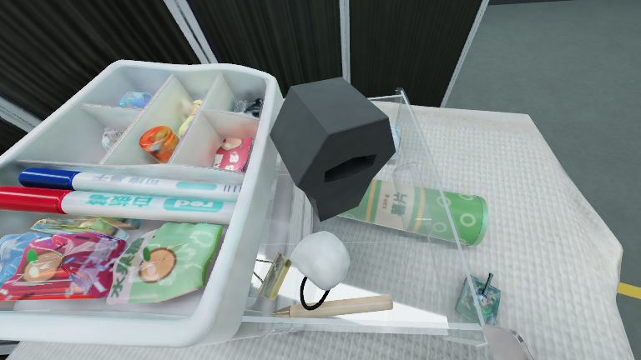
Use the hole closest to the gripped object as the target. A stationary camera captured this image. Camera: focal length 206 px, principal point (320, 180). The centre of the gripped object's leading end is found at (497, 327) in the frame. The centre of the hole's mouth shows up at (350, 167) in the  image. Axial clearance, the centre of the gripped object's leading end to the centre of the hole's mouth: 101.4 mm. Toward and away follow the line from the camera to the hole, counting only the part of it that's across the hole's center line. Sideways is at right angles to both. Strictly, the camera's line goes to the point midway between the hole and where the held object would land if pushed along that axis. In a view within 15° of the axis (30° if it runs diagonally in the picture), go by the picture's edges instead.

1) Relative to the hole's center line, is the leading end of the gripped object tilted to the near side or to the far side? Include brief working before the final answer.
If it were straight, the gripped object would be seen about 102° from end-on
It's seen about 107° from end-on
Its back end leans 107 - 102 = 5° to the far side, so its leading end points to the near side
So: near side
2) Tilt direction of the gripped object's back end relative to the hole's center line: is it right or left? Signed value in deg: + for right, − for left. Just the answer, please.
-17
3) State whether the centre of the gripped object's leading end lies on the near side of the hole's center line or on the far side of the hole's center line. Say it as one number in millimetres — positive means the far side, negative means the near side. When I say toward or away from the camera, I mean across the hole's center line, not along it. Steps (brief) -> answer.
Leading end at (497, 327), hole at (350, 167)
Gap along the axis ≈ 101.4 mm
Pushed straight in, it lands at (354, 155)
Its miss has a component of 7.0 px to the near side
Scale that way ≈ 0.81 px/mm
Offset = 7.0 / 0.81 = 8.6 mm
So: -8.6
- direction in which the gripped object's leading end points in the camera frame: [-0.24, -0.88, 0.41]
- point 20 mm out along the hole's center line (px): (367, 188)
